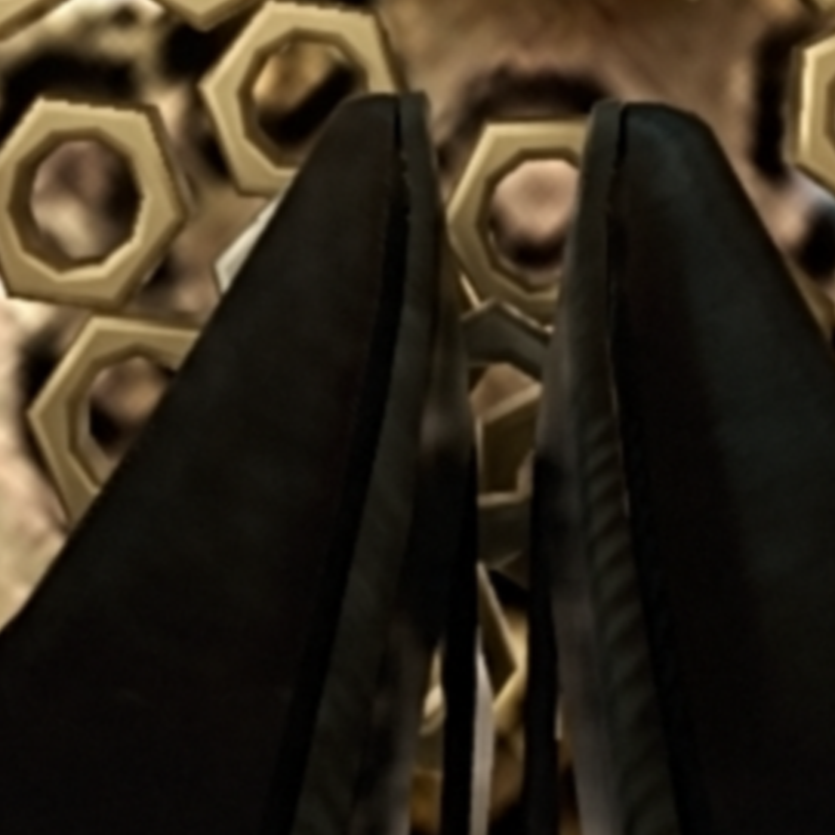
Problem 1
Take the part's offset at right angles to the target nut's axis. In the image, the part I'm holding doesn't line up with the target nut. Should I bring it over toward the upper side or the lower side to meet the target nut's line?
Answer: lower
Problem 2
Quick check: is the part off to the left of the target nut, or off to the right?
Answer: It's off to the right.
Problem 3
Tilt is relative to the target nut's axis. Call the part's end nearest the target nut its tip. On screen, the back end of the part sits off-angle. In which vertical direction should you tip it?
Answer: Down
